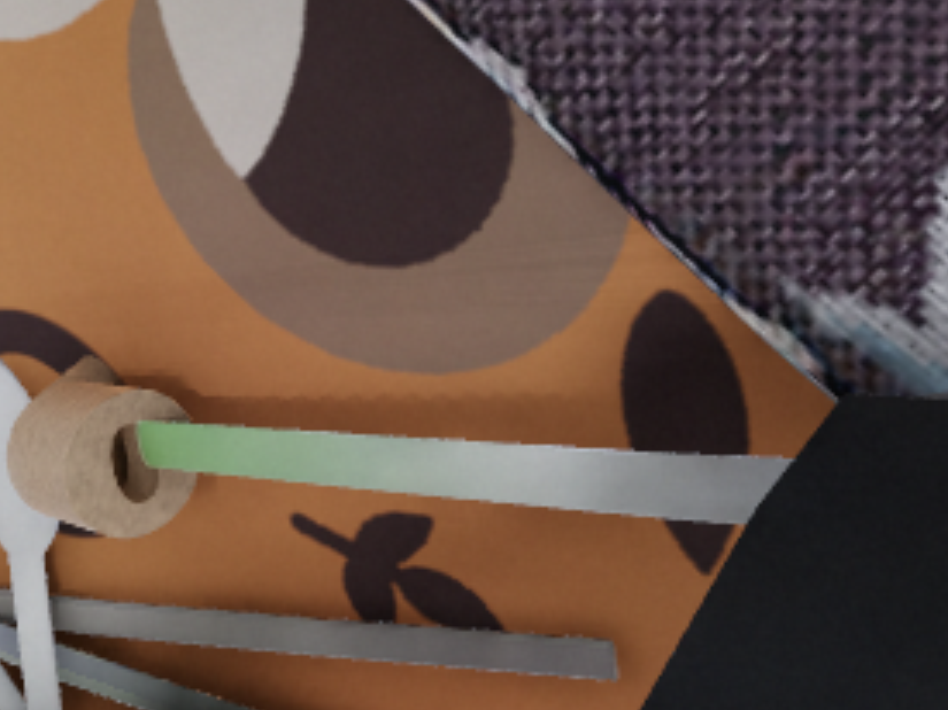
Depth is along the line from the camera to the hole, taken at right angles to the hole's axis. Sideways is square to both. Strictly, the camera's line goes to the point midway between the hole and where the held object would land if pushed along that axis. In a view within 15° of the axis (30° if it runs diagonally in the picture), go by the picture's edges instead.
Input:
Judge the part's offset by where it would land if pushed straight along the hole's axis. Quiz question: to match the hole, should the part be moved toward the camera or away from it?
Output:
Away from it

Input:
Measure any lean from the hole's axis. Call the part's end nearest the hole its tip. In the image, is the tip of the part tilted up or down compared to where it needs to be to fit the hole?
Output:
down

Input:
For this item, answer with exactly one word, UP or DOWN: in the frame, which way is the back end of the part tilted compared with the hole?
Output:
UP

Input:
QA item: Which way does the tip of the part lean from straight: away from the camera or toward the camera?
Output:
The tip leans 10° toward the camera.

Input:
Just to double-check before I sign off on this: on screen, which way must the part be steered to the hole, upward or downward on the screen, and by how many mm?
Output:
Downward, 3.6 mm

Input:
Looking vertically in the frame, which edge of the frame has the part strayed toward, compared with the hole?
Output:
The top edge
